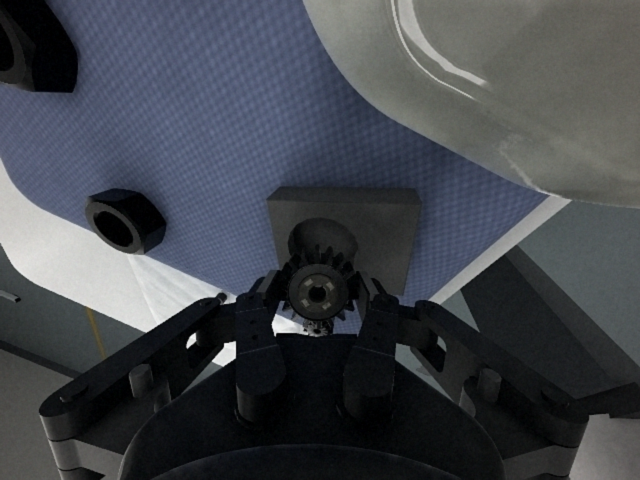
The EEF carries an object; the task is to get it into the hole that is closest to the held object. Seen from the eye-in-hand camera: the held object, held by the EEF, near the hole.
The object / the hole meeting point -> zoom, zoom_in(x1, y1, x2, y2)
zoom_in(250, 170, 400, 320)
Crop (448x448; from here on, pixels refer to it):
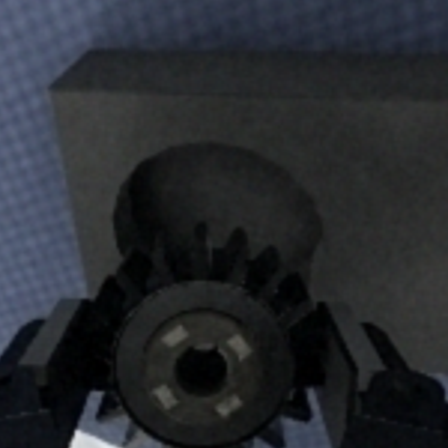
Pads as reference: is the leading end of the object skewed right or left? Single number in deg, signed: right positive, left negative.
0
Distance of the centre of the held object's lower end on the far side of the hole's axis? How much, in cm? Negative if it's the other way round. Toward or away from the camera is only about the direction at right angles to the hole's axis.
1.33
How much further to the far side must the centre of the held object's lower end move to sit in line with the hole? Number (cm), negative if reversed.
-1.33
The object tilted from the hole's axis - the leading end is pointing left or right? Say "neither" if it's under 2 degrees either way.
left
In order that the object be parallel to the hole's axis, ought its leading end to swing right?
yes
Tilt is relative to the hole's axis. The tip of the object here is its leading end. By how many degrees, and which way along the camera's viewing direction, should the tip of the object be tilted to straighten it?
23° toward the camera
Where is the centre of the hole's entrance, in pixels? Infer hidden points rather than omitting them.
[215, 238]
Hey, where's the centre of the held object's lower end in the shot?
[203, 329]
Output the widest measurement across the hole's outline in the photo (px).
215 px
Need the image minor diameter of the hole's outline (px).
173 px
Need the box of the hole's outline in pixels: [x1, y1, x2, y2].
[114, 141, 323, 320]
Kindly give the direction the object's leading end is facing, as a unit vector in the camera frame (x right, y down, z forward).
[0.00, -0.19, 0.98]
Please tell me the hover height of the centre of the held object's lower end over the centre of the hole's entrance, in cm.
1.77 cm
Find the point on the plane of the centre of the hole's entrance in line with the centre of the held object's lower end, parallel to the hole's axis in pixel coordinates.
[217, 282]
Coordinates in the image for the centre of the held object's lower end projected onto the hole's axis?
[201, 283]
